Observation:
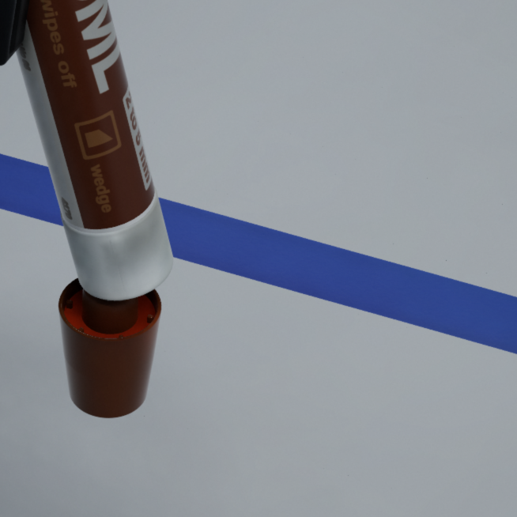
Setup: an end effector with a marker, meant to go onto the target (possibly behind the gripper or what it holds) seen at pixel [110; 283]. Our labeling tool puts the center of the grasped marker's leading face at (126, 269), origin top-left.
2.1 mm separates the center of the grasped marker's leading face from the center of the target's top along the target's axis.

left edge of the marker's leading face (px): (78, 276)
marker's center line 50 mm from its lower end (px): (67, 49)
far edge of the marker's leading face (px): (127, 238)
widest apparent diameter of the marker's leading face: 97 px
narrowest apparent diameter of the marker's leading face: 61 px
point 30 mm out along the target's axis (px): (113, 158)
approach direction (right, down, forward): [-0.07, 0.74, 0.67]
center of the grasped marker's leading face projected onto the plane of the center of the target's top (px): (126, 277)
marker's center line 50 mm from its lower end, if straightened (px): (132, 53)
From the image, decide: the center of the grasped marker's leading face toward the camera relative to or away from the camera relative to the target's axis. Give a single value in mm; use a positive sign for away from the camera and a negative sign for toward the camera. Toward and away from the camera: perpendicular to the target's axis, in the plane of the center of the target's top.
+1.7
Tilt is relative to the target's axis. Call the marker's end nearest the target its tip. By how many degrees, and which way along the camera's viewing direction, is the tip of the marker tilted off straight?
3° toward the camera
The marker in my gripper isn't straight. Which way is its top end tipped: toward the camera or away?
Away from the camera.
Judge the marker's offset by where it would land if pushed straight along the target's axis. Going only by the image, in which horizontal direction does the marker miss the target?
Rightward
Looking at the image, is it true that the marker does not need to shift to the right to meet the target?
Yes
